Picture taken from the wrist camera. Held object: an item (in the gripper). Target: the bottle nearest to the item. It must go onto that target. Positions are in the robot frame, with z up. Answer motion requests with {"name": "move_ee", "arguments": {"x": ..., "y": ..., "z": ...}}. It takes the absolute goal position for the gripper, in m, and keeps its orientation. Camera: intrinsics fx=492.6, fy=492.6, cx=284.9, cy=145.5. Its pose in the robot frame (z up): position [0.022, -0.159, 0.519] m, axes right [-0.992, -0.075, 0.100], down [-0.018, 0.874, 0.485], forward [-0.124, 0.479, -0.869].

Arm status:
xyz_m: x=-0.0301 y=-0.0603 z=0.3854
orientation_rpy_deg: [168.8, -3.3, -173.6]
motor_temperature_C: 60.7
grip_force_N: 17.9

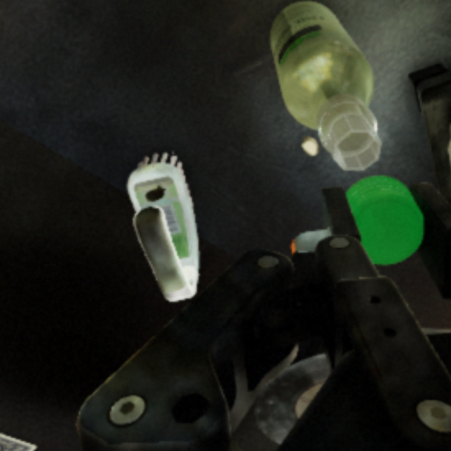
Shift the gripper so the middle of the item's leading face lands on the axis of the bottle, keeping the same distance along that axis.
{"name": "move_ee", "arguments": {"x": -0.0301, "y": -0.0651, "z": 0.3854}}
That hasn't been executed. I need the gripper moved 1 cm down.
{"name": "move_ee", "arguments": {"x": -0.0301, "y": -0.0603, "z": 0.3754}}
